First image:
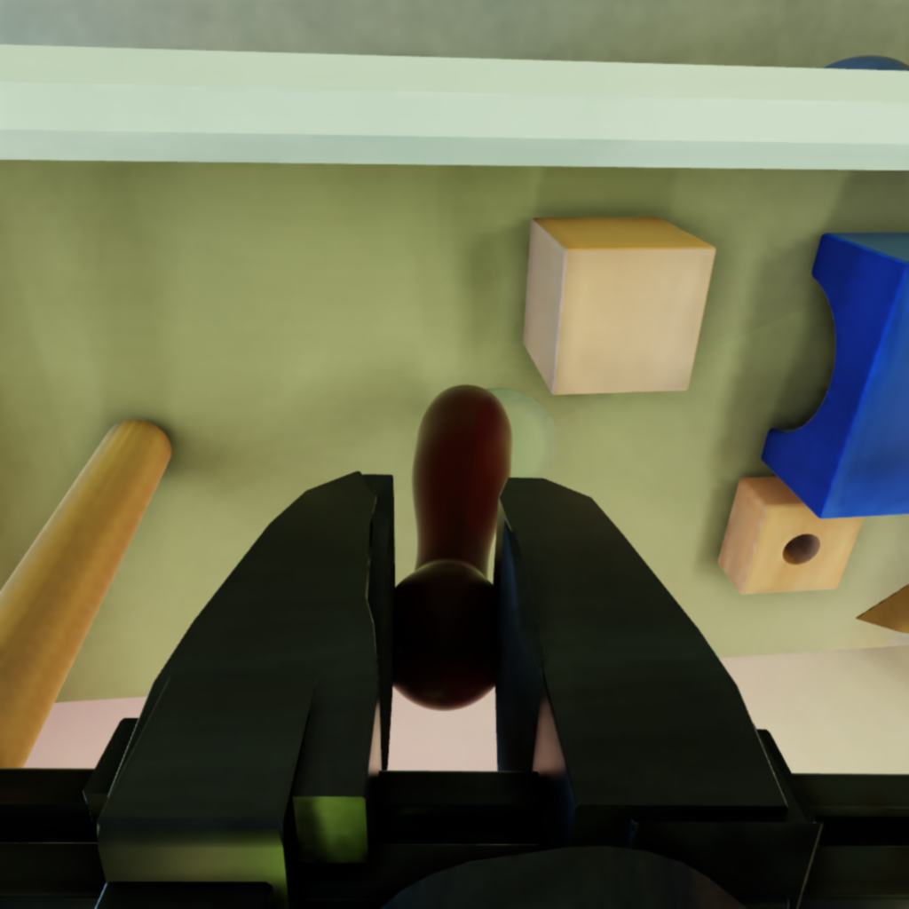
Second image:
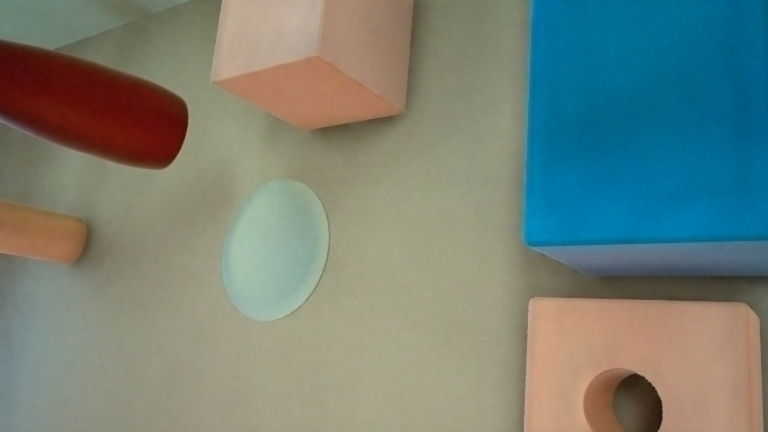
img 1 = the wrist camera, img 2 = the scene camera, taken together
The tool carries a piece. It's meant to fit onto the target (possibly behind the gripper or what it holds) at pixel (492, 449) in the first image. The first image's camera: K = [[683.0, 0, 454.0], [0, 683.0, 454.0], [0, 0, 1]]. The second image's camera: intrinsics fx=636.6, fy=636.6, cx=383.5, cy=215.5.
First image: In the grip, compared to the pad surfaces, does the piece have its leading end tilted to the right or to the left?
right
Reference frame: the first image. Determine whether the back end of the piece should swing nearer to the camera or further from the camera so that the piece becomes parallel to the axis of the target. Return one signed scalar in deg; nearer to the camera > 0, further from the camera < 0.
-3
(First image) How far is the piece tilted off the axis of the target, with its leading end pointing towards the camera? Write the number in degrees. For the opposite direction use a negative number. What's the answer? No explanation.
-3
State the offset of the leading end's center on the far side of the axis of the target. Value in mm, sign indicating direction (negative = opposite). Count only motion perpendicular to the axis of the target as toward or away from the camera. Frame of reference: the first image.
-23.4
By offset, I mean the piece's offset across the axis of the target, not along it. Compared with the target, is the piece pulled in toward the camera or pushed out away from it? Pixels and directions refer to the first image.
Pulled in
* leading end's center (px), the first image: (466, 420)
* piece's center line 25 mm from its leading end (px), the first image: (460, 483)
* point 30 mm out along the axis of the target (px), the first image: (514, 515)
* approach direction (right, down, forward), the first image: [-0.11, -0.49, 0.86]
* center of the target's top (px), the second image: (271, 248)
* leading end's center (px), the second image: (169, 133)
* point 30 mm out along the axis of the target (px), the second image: (166, 220)
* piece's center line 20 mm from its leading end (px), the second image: (77, 103)
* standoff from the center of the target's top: 25.0 mm
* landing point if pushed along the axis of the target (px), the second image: (251, 166)
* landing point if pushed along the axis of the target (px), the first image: (453, 374)
